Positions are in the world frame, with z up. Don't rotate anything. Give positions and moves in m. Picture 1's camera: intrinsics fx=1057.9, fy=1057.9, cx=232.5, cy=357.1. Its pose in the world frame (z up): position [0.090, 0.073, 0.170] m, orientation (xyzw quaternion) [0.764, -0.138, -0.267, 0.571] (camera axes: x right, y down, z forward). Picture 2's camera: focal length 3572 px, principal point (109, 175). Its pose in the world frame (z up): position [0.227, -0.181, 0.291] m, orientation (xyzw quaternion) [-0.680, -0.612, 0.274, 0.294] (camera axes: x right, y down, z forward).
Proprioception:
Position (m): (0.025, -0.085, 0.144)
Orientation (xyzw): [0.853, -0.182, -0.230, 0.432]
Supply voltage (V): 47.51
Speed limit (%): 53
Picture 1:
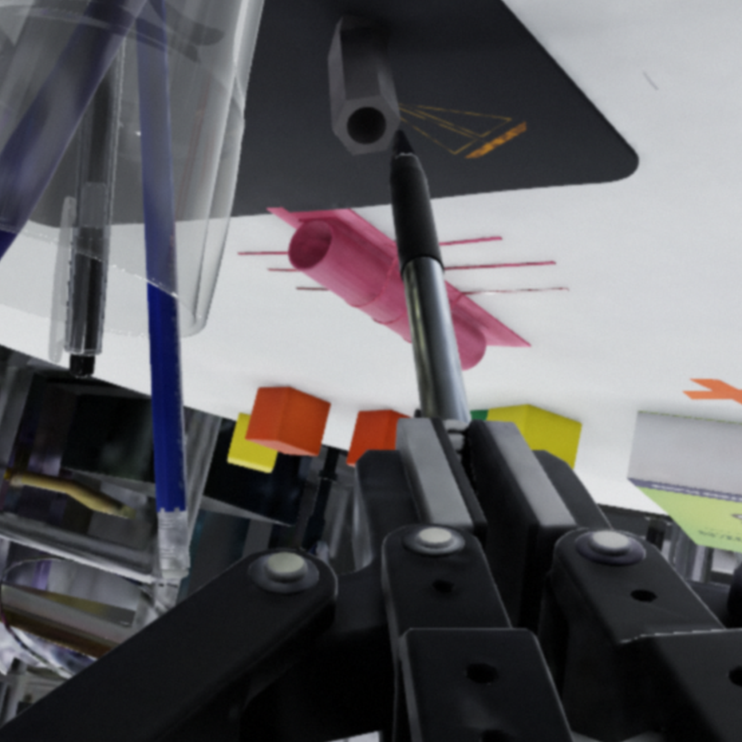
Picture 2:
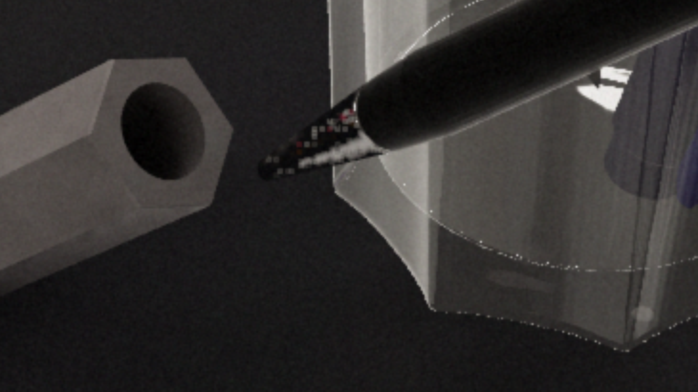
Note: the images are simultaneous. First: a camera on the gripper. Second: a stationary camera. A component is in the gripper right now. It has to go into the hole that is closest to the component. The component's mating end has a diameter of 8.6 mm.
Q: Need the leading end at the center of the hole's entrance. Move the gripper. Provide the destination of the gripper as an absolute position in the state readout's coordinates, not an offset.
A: (0.010, -0.093, 0.137)
